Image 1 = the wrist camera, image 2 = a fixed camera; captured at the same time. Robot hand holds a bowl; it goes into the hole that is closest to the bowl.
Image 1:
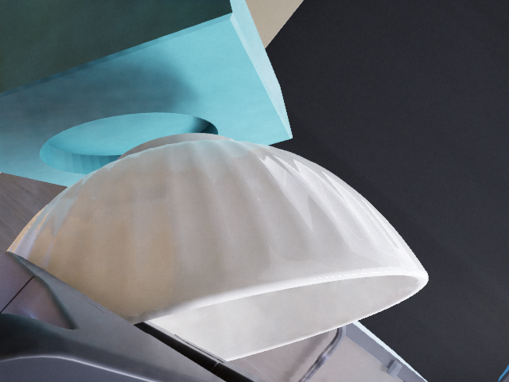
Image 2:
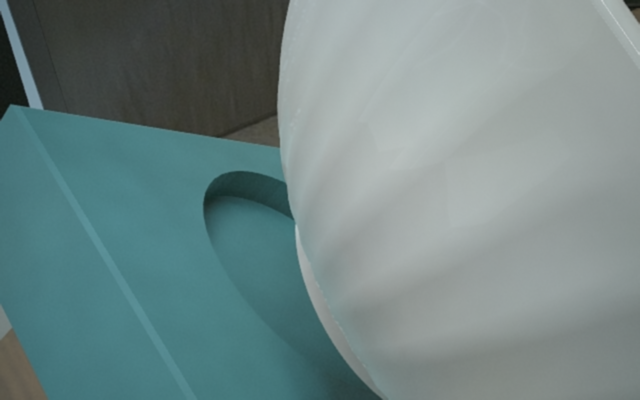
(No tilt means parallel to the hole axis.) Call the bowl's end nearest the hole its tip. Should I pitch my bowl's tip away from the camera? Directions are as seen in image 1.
No.
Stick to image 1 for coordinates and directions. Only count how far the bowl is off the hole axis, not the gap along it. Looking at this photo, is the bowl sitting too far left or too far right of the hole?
It's sitting too far right.
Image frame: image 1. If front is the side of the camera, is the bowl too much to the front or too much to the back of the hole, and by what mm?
Too much to the front, 32 mm.
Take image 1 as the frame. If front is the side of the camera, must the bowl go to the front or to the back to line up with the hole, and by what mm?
To the back, 32 mm.
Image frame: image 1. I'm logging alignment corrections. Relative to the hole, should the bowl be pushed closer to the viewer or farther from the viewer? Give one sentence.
It should be pushed farther from the viewer.
